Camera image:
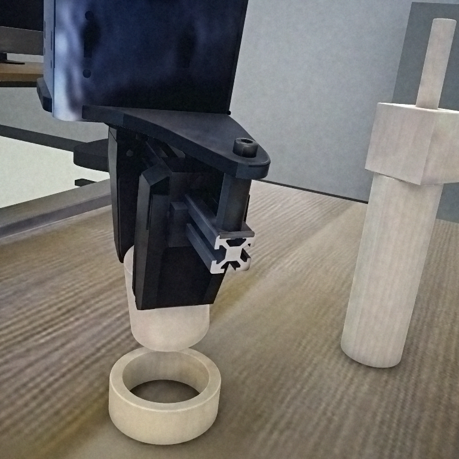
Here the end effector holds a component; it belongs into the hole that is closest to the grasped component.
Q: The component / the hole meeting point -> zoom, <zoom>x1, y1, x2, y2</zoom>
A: <zoom>60, 260, 230, 430</zoom>
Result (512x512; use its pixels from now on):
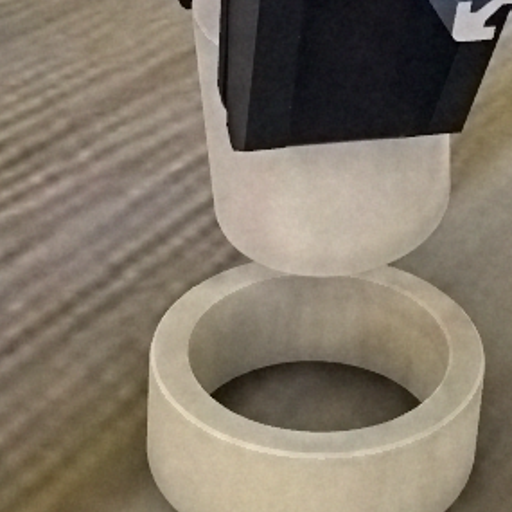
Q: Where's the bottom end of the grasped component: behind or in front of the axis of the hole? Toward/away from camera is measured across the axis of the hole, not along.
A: Behind
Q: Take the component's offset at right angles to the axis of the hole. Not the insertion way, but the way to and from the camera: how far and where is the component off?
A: 5.0 mm too far from the camera
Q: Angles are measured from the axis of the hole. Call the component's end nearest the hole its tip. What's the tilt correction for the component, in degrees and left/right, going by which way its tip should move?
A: 6° left
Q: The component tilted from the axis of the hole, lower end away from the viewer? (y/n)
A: Yes
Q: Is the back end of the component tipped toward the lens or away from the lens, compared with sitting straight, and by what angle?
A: Toward the lens, 12°
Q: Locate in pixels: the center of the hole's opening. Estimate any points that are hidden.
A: (320, 343)
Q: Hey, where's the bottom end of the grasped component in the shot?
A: (333, 192)
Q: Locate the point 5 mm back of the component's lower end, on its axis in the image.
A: (331, 161)
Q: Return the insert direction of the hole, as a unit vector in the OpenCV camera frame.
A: [-0.10, 0.94, 0.32]
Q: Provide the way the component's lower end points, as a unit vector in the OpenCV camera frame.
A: [-0.01, 0.85, 0.52]
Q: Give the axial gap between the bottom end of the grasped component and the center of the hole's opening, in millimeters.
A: 18.6
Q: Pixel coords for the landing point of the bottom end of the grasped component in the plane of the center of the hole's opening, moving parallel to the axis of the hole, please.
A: (323, 319)
